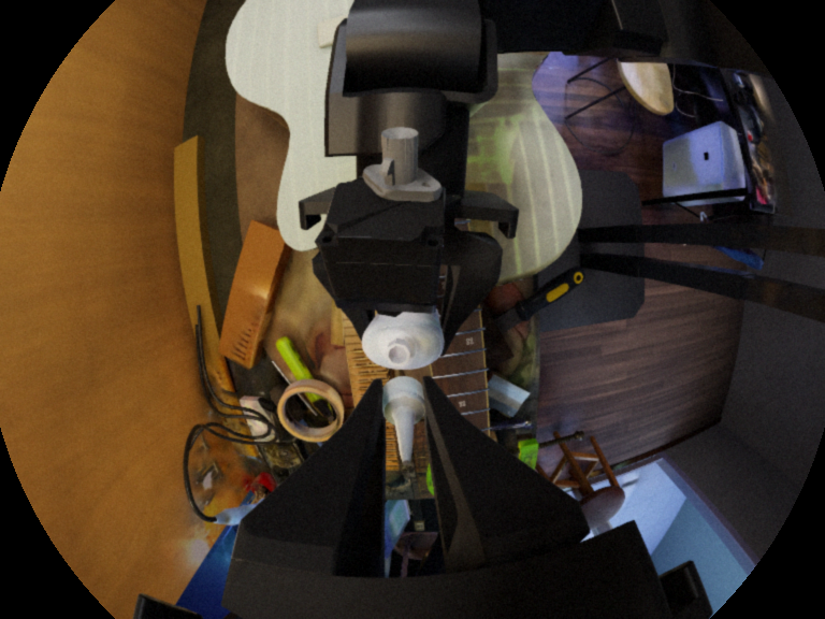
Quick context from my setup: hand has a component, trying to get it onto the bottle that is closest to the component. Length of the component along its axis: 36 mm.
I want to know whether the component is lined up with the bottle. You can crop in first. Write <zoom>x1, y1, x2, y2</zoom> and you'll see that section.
<zoom>310, 310, 500, 500</zoom>
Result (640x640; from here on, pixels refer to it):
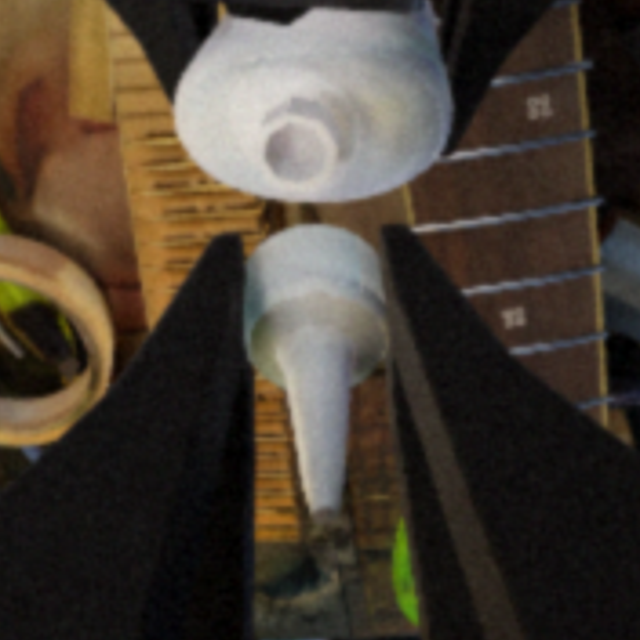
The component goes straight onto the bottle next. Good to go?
Not yet. Tilt the component's back end 7° left and 7° to the near side, pivoting on its leading end. Shift the component 5.8 mm left and 3.0 mm to the near side. Then push it straight on.
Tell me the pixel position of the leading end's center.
(314, 282)
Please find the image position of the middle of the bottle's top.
(295, 153)
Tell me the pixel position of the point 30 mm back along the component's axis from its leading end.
(322, 472)
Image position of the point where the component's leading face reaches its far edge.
(300, 335)
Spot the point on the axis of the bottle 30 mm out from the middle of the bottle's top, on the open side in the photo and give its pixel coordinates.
(270, 244)
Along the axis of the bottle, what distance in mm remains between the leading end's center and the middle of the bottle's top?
31.4 mm
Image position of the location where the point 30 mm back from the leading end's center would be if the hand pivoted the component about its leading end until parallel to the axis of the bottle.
(288, 437)
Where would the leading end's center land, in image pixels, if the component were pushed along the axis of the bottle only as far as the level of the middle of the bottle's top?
(331, 180)
